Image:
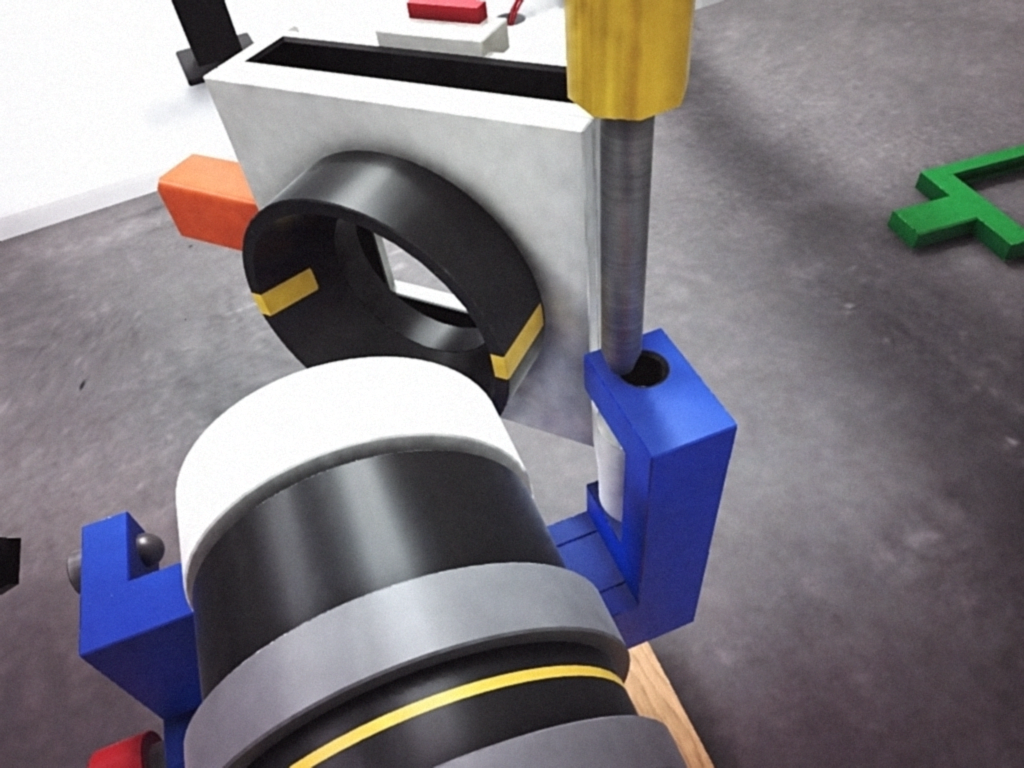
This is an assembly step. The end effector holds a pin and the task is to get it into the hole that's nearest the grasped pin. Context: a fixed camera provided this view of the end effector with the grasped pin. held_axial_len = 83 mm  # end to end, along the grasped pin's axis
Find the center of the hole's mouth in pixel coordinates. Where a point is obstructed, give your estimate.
[643, 368]
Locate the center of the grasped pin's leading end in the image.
[620, 367]
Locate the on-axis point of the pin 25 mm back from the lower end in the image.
[623, 255]
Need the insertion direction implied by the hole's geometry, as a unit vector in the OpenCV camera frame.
[0.09, 0.66, 0.75]
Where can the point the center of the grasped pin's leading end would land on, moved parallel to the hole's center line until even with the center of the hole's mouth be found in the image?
[620, 371]
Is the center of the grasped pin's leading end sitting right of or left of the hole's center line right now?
Left
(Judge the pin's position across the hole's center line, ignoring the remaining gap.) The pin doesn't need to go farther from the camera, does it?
Yes, it does.
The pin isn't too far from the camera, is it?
No, it isn't.
